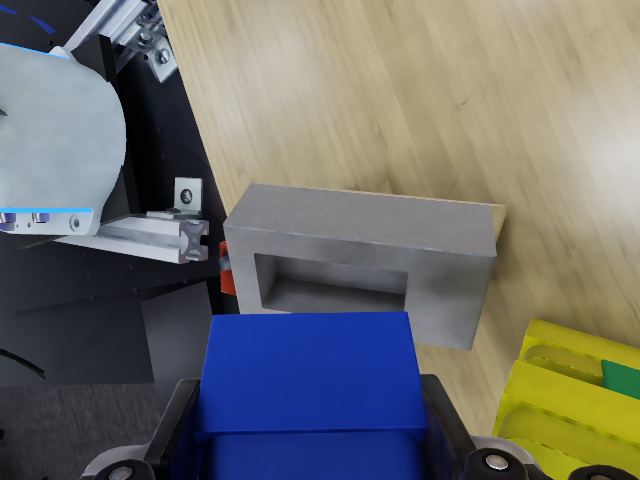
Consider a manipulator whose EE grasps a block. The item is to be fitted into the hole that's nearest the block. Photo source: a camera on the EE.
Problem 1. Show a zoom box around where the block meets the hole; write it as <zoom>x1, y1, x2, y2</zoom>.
<zoom>140, 90, 530, 480</zoom>
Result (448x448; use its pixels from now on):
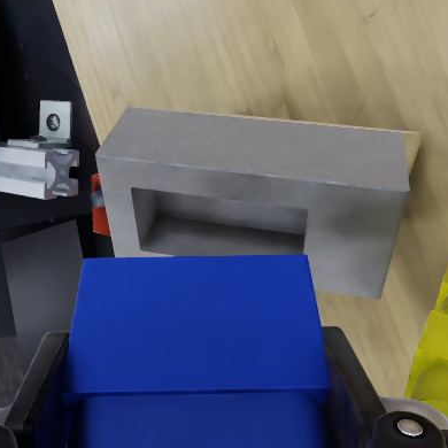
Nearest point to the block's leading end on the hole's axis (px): (190, 319)
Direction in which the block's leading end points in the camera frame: [-0.02, -0.69, 0.72]
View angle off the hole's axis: 46°
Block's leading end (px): (196, 287)
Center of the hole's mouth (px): (217, 231)
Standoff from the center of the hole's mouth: 41 mm
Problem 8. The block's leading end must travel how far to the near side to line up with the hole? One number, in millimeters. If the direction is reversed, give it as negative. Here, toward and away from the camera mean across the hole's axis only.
-16
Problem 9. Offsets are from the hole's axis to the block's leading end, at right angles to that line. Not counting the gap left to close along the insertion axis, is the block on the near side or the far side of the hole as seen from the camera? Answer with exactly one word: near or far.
near
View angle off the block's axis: 56°
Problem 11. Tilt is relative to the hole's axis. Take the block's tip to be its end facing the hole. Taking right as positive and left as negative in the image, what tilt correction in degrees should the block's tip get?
15°
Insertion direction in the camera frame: [0.22, -0.60, 0.77]
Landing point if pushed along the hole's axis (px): (223, 200)
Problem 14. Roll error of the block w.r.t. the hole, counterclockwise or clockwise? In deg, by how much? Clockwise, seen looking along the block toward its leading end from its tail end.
Clockwise, 2°
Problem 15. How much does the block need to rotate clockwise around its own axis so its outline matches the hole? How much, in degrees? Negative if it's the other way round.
-2
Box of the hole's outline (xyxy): [130, 187, 308, 274]
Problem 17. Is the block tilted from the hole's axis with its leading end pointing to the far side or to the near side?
Near side
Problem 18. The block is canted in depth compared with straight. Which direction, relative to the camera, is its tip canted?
Toward the camera
